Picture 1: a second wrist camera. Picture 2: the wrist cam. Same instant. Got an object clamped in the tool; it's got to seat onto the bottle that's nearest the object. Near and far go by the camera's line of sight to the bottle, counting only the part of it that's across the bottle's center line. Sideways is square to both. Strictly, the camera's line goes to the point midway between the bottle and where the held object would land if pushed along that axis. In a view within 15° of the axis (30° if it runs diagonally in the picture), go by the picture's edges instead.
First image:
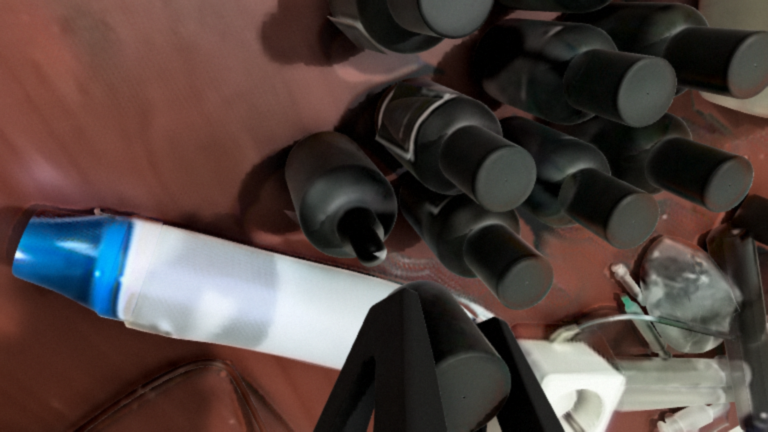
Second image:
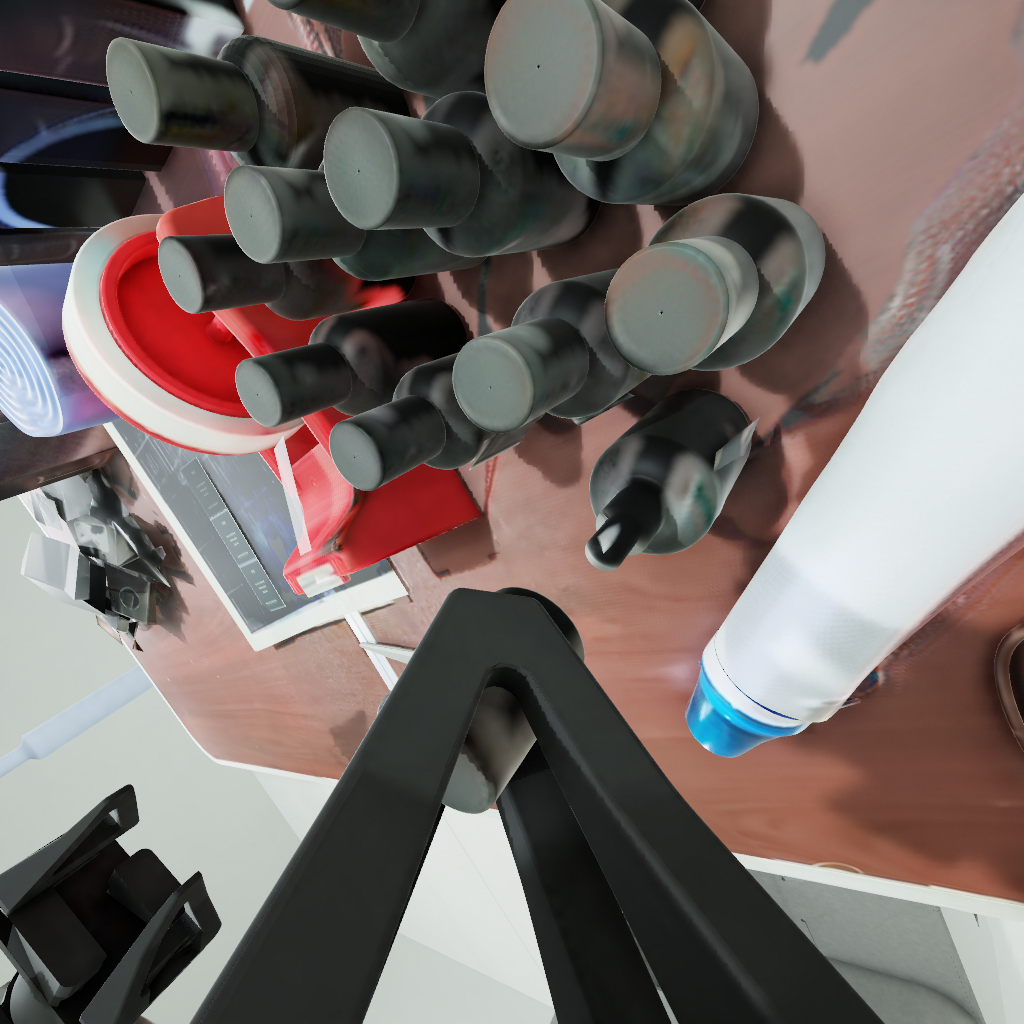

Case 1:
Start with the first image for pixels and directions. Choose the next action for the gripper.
It's lined up and straight, so push it straight on.
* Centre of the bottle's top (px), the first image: (372, 253)
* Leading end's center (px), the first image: (415, 316)
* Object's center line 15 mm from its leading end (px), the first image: (438, 355)
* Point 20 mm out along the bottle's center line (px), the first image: (391, 287)
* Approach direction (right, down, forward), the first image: [-0.27, -0.38, 0.88]
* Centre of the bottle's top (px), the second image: (603, 554)
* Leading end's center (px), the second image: (532, 635)
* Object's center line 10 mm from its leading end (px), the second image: (502, 671)
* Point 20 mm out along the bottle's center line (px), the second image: (563, 603)
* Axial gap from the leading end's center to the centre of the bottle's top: 33 mm
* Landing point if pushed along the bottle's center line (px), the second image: (605, 546)
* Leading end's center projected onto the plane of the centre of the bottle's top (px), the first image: (379, 254)
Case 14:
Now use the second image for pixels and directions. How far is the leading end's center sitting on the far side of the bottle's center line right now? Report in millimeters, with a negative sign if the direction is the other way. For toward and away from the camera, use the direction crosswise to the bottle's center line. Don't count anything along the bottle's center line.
-2
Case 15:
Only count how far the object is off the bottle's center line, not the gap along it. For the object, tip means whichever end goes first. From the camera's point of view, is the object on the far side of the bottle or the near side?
The near side
